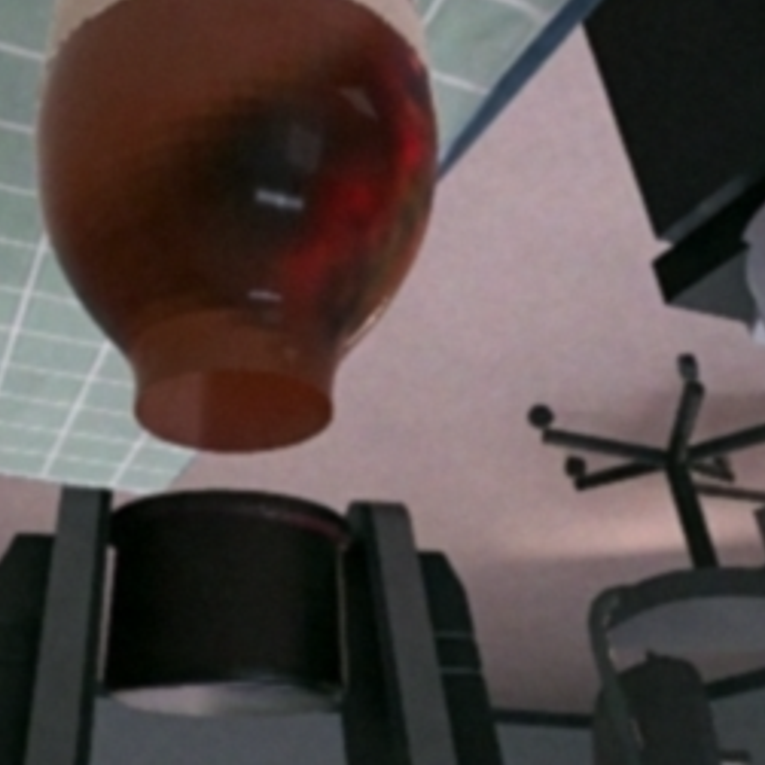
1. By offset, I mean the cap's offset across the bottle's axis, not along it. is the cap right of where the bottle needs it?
no

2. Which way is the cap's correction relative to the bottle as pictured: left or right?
Right

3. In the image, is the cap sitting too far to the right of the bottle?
No

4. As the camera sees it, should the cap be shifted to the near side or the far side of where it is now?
the near side

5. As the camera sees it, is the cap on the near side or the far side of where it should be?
the far side

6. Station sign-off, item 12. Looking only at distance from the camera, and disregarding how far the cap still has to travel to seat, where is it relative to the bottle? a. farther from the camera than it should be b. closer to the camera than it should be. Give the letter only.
a

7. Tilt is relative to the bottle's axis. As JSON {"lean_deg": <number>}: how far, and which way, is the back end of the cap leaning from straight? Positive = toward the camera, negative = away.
{"lean_deg": -2}

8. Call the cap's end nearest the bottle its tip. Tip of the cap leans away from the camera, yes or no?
No
